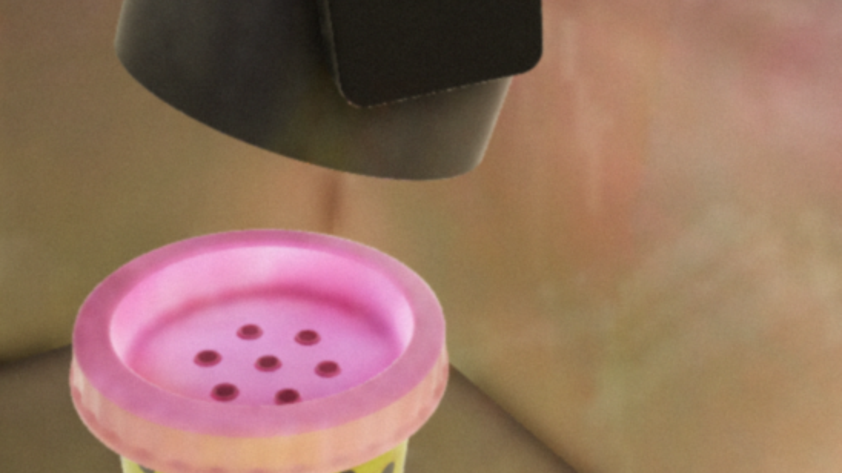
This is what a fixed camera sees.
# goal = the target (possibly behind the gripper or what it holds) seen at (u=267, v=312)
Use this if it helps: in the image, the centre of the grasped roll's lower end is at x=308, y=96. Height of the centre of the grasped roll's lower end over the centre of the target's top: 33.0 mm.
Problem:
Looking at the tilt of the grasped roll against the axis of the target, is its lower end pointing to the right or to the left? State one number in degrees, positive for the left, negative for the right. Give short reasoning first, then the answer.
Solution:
Lower end at x=308, y=96
10 mm back along its center line: x=331, y=21
If it were straight, that would be at x=309, y=19
The difference has a component of 21.8 px to the right
At about 8.5 px/mm, that's 21.8 / 8.5 = 2.6 mm
Its upper end leans asin(2.6 / 10) = 15° that way, so its lower end points to the left
=> 15
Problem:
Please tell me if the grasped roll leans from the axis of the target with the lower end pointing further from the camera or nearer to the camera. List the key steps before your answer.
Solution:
If it were straight, the grasped roll would be seen about 67° from end-on
It's seen about 71° from end-on
Its upper end leans 71 - 67 = 4° further from the camera, so its lower end points nearer to the camera
=> Nearer
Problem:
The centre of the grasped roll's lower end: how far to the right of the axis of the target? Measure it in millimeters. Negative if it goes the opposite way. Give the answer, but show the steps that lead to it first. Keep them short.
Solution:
Lower end at x=308, y=96, target at x=267, y=312
Gap along the axis ≈ 33.0 mm
Pushed straight on, it lands at x=306, y=315
Its miss has a component of 39.4 px to the right
Scale that way ≈ 7.39 px/mm
Offset = 39.4 / 7.39 = 5.3 mm
=> 5.3
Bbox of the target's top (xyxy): [73, 226, 443, 425]
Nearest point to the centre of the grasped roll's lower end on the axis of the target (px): x=264, y=92
